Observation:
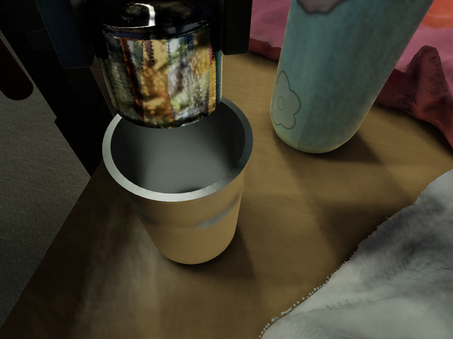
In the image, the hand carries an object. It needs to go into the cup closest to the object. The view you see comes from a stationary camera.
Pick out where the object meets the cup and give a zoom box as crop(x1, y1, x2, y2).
crop(10, 0, 290, 280)
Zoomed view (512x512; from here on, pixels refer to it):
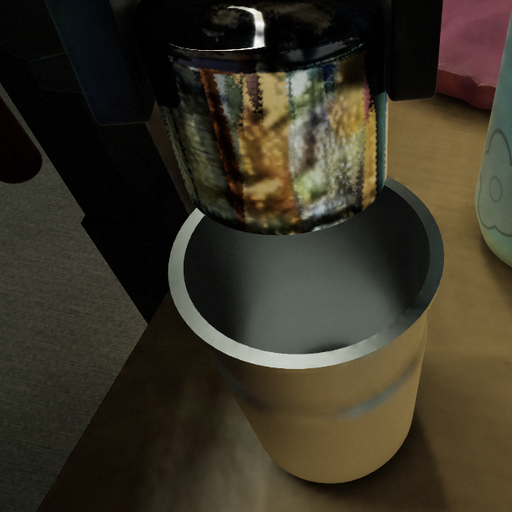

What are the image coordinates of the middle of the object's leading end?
[289, 172]

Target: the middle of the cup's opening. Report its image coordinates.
[309, 250]

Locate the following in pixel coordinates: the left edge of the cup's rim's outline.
[183, 270]

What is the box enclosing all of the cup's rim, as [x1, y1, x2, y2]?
[184, 170, 430, 355]

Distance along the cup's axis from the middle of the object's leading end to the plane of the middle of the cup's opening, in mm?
16.9 mm

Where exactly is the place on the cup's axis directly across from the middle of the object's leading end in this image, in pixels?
[298, 190]

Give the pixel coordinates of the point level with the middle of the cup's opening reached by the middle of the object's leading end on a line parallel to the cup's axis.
[300, 233]

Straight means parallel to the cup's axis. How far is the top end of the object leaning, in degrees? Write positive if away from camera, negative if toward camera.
+6.1°

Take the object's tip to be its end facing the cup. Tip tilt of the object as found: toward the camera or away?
As found, the tip is tilted 6.1° toward the camera.

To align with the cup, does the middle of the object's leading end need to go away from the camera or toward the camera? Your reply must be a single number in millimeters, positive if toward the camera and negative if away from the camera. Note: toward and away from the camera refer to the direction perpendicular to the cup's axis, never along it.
5.3

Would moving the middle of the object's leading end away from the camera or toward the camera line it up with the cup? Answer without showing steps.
Toward

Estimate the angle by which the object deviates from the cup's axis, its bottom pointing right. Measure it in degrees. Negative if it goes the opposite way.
-0.9
